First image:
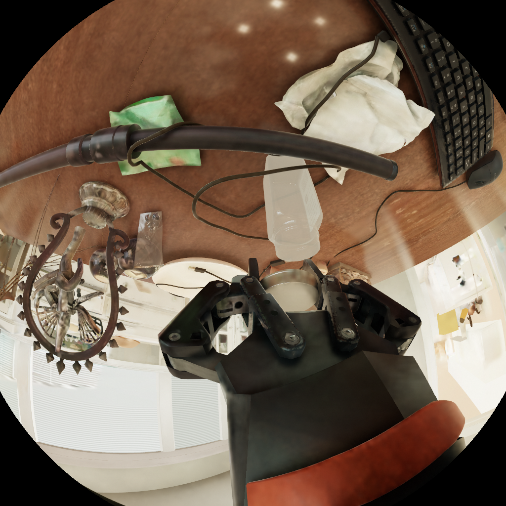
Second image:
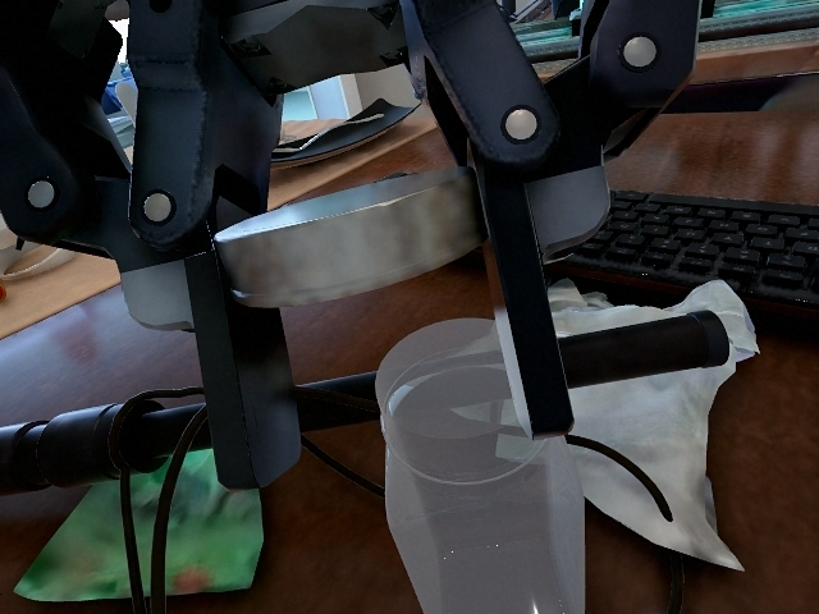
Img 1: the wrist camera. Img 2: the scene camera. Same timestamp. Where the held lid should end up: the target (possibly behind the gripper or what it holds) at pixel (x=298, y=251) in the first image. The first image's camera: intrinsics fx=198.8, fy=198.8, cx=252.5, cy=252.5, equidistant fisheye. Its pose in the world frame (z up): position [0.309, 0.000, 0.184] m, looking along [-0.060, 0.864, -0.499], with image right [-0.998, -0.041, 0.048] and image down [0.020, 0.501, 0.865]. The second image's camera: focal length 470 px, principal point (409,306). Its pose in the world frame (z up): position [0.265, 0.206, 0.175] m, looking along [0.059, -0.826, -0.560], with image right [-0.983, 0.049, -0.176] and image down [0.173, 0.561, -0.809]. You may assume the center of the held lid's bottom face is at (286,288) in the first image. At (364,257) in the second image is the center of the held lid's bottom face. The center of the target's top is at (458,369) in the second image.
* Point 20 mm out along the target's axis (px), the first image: (302,274)
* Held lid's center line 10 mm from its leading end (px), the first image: (288,300)
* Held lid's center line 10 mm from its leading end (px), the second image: (348,200)
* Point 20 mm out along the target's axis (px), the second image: (446,291)
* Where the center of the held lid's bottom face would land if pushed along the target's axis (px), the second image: (397,383)
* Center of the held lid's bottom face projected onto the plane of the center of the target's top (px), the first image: (282,252)
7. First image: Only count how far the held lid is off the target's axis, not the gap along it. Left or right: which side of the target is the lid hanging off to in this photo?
left
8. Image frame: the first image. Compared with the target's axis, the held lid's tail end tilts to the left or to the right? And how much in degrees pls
Right, 2°
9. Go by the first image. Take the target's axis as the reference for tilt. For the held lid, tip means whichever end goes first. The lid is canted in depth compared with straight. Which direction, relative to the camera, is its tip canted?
Away from the camera
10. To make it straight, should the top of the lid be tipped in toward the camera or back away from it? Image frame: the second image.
It should be tipped 15 degrees in toward the camera.
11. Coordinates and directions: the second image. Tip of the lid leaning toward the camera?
Yes
